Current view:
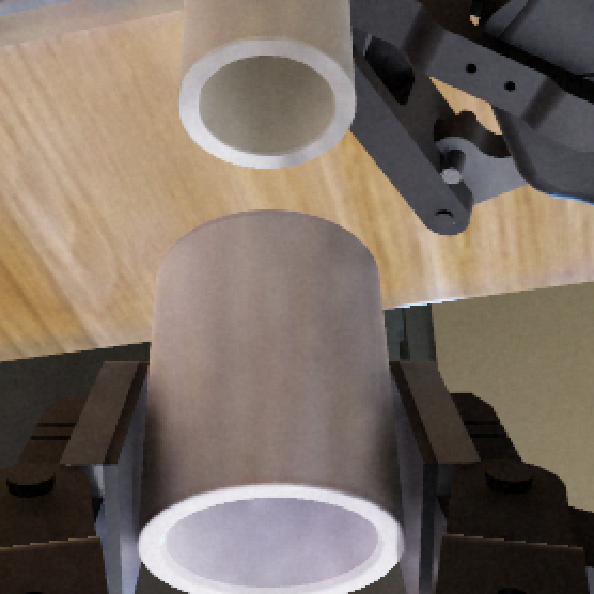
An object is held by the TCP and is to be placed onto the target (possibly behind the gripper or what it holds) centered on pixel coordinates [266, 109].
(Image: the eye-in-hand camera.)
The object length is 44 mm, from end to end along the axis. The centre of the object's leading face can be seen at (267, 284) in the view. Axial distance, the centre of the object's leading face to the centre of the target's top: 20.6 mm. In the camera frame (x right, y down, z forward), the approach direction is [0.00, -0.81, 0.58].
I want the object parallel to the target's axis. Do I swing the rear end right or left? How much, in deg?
Left, 1°
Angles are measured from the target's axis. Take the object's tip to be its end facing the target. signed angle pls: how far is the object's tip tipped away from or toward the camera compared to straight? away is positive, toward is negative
+3°
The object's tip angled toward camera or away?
away
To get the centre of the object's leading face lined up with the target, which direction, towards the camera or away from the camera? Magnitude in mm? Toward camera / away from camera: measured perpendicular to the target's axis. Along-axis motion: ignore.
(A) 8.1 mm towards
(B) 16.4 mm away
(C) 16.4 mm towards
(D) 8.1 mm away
C
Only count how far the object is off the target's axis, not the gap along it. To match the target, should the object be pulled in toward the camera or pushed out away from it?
Pulled in
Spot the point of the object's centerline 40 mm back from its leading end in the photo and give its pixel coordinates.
(271, 524)
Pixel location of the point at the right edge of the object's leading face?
(379, 283)
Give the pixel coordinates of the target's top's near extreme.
(266, 40)
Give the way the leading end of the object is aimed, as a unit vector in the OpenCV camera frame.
[-0.02, -0.78, 0.63]
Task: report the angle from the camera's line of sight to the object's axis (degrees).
51°
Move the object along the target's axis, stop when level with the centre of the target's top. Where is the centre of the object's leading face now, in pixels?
(268, 182)
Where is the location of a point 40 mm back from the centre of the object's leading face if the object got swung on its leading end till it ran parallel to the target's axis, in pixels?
(266, 532)
